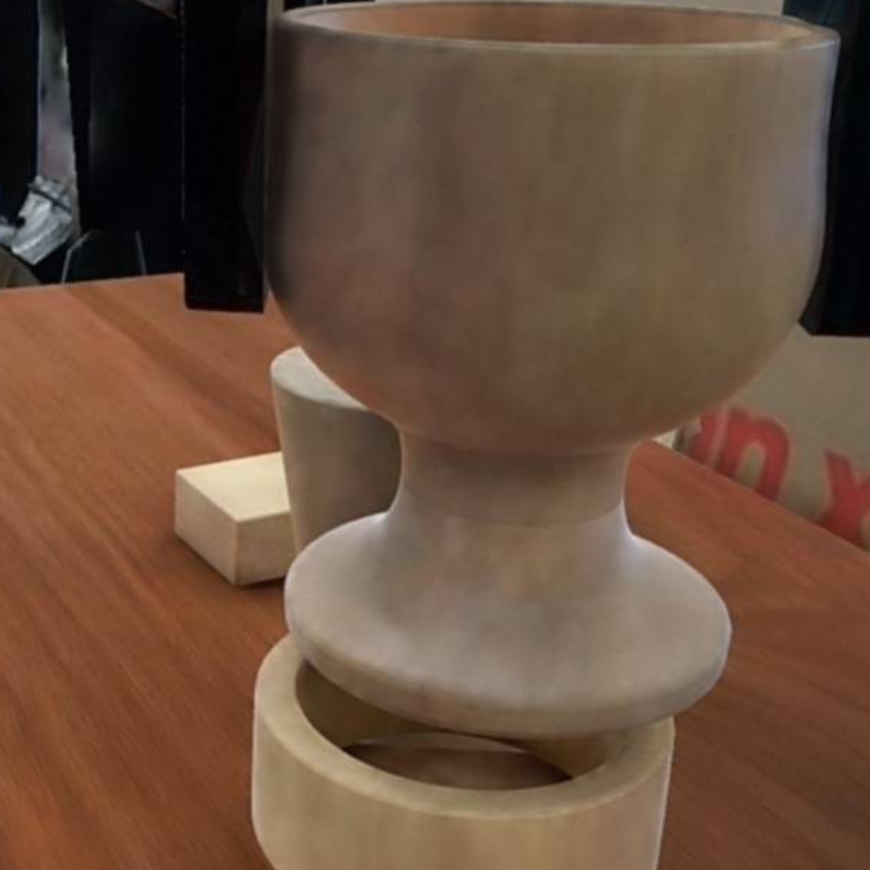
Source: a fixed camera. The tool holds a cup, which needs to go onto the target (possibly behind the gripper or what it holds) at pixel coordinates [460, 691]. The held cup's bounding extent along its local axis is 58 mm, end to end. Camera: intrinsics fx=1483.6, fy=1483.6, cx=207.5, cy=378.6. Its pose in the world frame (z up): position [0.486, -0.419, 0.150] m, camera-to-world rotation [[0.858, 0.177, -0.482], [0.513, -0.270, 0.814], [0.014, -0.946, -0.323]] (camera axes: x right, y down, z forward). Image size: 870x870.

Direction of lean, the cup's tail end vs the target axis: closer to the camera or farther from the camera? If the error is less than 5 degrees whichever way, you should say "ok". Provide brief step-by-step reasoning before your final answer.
If it were straight, the cup would be seen about 62° from end-on
It's seen about 63° from end-on
Its tail end leans 63 - 62 = 1° farther from the camera, so its lower end points closer to the camera
Final answer: ok
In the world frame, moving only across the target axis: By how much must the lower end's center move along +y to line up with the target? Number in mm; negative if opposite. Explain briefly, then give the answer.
Move right ≈ -3.2 mm, along [0.95, 0.32, 0.00]
Move farther from the camera ≈ -0.2 mm, along [-0.32, 0.95, 0.00]
y: -3.2 × 0.32 + -0.2 × 0.95 = -1.2 mm
Final answer: -1.2
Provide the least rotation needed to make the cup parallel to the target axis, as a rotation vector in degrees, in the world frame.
[0, 1, 0]
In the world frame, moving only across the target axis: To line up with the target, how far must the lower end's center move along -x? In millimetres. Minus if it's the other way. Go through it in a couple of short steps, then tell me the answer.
Move right ≈ -3.2 mm, along [0.95, 0.32, 0.00]
Move farther from the camera ≈ -0.2 mm, along [-0.32, 0.95, 0.00]
x: -3.2 × 0.95 + -0.2 × -0.32 = -3.0 mm
Final answer: 3.0
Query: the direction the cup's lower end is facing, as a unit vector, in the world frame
[0.01, 0.00, -1.00]
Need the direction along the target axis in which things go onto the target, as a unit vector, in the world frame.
[0.00, 0.00, -1.00]
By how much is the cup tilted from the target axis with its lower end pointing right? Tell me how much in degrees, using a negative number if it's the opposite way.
1
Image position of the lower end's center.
(499, 629)
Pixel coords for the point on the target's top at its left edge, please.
(256, 667)
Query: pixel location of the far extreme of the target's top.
(470, 598)
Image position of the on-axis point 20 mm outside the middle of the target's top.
(475, 505)
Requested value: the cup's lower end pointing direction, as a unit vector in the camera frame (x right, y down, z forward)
[-0.01, 0.95, 0.31]
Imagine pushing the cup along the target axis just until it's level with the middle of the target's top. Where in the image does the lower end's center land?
(493, 694)
